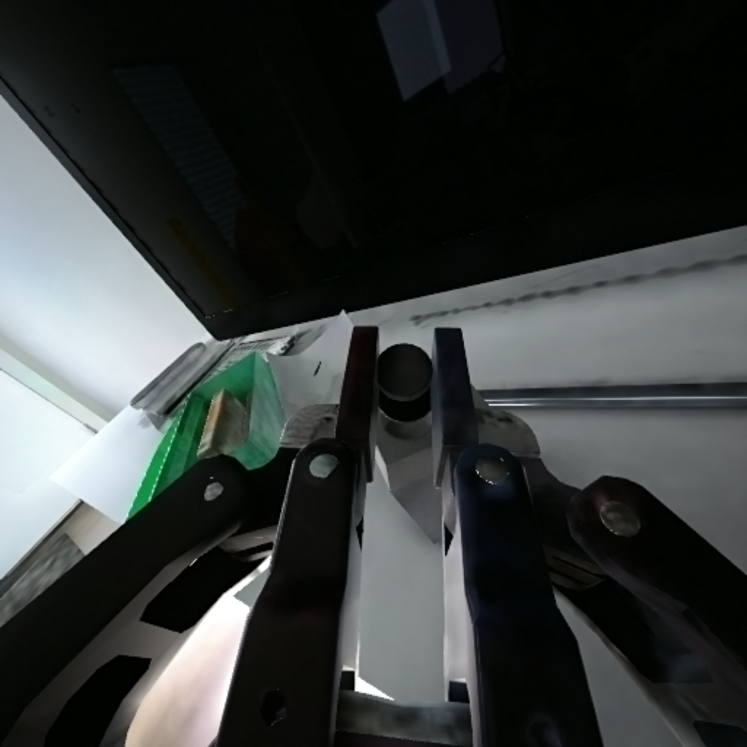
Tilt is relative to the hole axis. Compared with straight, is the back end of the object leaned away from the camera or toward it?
Toward the camera
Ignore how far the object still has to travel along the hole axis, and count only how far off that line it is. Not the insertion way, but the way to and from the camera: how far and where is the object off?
10.5 mm too close to the camera
